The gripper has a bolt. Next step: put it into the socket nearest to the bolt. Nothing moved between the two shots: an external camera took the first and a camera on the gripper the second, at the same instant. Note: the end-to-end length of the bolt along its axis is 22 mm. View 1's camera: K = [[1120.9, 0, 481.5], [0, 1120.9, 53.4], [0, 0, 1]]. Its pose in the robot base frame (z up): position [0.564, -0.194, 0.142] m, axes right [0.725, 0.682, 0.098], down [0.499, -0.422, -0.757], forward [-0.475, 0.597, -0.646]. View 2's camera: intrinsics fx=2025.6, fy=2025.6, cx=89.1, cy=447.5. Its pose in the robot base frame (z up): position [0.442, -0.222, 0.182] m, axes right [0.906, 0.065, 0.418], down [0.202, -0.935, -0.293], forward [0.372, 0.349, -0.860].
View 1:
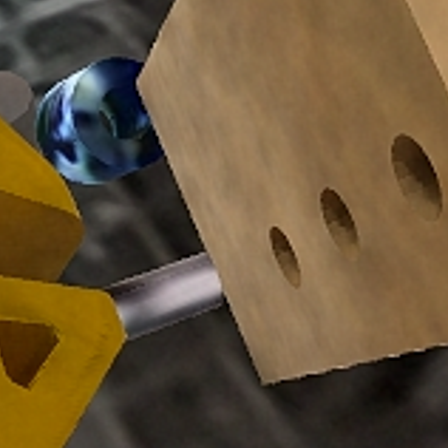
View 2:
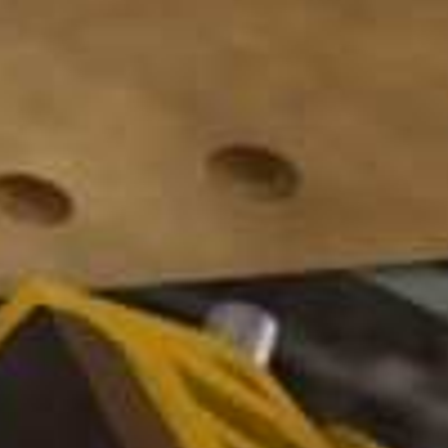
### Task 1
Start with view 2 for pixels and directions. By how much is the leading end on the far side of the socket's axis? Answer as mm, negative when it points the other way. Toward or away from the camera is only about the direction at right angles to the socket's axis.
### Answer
-1.4

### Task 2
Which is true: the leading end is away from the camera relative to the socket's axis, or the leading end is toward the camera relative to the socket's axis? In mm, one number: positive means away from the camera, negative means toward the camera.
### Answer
-1.4

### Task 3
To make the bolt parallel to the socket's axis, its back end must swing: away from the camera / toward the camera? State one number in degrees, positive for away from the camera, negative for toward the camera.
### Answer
3

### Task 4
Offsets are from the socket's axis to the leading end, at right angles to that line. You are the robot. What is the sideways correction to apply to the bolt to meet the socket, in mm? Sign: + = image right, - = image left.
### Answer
-2.1 mm

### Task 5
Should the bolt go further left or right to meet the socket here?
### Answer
left
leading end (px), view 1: (212,278)
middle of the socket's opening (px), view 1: (339,224)
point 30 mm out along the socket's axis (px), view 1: (32,360)
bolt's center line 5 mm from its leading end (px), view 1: (158,298)
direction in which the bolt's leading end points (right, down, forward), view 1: [0.85, -0.25, 0.47]
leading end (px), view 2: (242,322)
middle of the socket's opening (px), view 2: (252,174)
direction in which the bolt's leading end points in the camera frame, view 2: [0.29, -0.84, 0.46]
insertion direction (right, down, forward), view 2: [0.24, -0.88, 0.42]
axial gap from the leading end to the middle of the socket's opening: 14.0 mm
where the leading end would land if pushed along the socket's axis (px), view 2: (280,170)
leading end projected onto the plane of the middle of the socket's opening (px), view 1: (347,219)

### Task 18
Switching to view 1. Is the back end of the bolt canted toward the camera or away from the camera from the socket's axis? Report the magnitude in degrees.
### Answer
away, 1°
